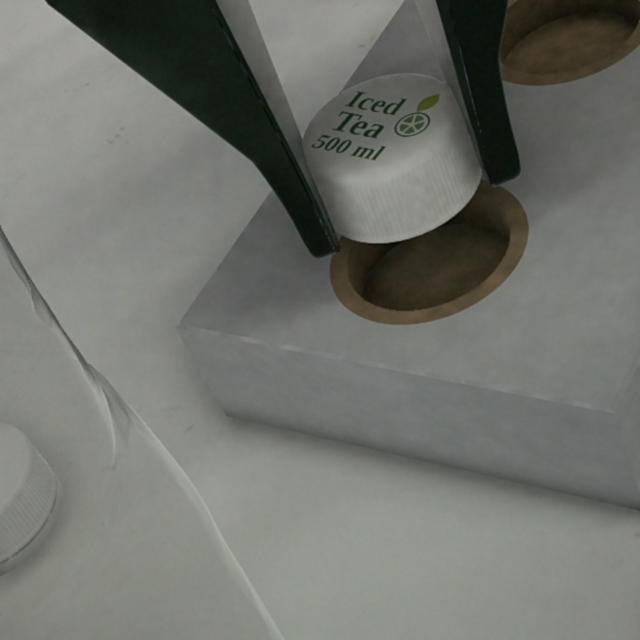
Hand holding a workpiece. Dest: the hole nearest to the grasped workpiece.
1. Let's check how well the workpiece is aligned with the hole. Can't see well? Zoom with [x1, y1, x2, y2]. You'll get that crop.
[210, 50, 570, 410]
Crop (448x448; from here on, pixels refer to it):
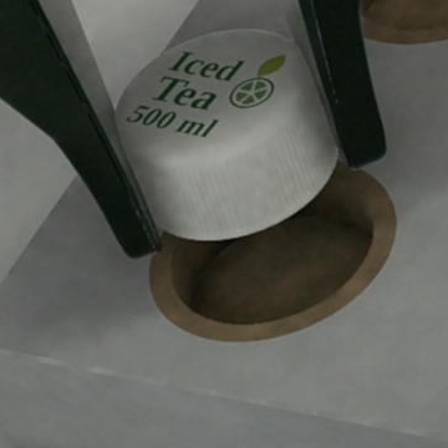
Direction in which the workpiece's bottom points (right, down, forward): [0.32, 0.68, 0.66]
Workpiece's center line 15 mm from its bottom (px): [209, 92]

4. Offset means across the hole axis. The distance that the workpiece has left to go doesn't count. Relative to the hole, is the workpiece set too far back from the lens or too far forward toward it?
Too far back from the lens, 7.9 mm.

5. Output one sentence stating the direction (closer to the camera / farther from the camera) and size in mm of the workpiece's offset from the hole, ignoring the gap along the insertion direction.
The workpiece is 7.9 mm farther from the camera.

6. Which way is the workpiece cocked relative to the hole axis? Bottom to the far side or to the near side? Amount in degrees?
Near side, 1 degree
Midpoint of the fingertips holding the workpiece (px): [231, 147]
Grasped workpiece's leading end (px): [238, 169]
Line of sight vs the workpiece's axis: 52 degrees
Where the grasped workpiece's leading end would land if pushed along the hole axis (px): [257, 214]
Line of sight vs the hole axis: 49 degrees
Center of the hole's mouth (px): [270, 246]
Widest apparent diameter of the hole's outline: 212 px
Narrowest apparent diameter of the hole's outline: 138 px
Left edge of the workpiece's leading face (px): [143, 206]
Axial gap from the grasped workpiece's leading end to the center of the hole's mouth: 9.6 mm
